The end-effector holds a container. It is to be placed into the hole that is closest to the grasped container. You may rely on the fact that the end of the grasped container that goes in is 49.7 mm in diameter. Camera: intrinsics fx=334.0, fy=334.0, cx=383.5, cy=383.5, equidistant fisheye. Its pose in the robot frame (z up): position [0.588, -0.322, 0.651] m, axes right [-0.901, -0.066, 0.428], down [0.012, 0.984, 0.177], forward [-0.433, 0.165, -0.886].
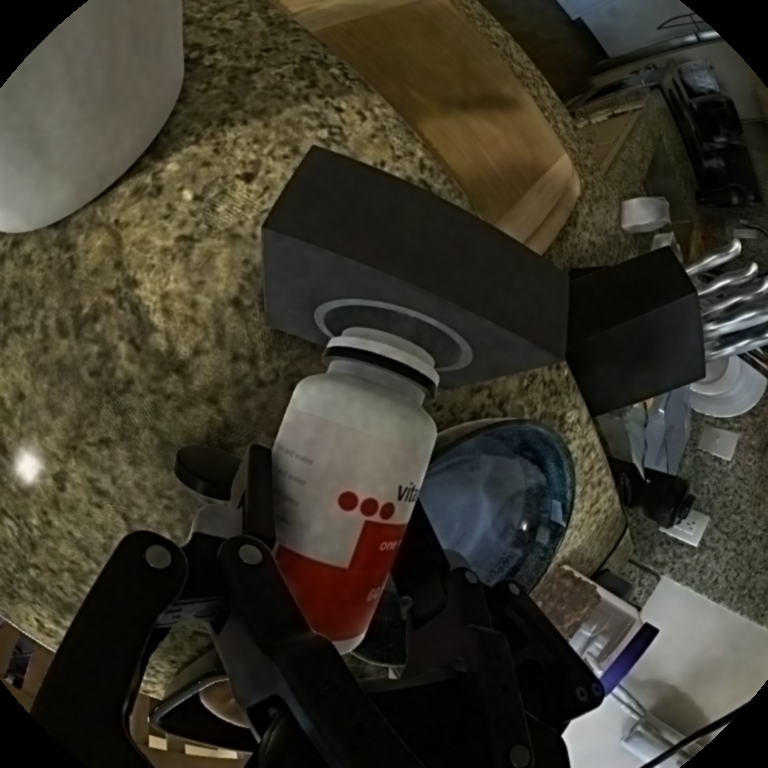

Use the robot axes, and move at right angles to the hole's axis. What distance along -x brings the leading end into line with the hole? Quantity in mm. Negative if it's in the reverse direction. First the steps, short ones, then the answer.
Move right ≈ 0.4 mm, along [-0.87, 0.21, 0.45]
Move farther from the camera ≈ 3.9 mm, along [-0.35, 0.37, -0.86]
x: 0.4 × -0.87 + 3.9 × -0.35 = -1.7 mm
Final answer: +1.7

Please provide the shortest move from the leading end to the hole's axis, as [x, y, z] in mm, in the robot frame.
[-1.7, 1.5, -3.1]

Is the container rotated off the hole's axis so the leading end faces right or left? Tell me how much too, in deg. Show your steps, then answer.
Leading end at (387, 350)
50 mm back along its center line: (339, 488)
If it were straight, that would be at (347, 491)
The difference has a component of 8.2 px left
At about 3.03 px/mm, that's 8.2 / 3.03 = 2.7 mm
Its back end leans asin(2.7 / 50) = 3° that way, so its leading end points right
Final answer: right, 3°

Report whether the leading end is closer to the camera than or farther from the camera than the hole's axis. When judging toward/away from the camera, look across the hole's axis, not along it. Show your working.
Leading end at (387, 350), hole at (391, 341)
Gap along the axis ≈ 5.0 mm
Pushed straight in, it lands at (391, 337)
Its miss has a component of 3.7 px closer to the camera
Scale that way ≈ 0.96 px/mm
Offset = 3.7 / 0.96 = 3.9 mm
Final answer: closer
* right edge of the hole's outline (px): (459, 361)
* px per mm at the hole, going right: 2.7
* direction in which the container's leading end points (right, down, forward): [0.32, -0.93, 0.20]
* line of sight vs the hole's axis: 70°
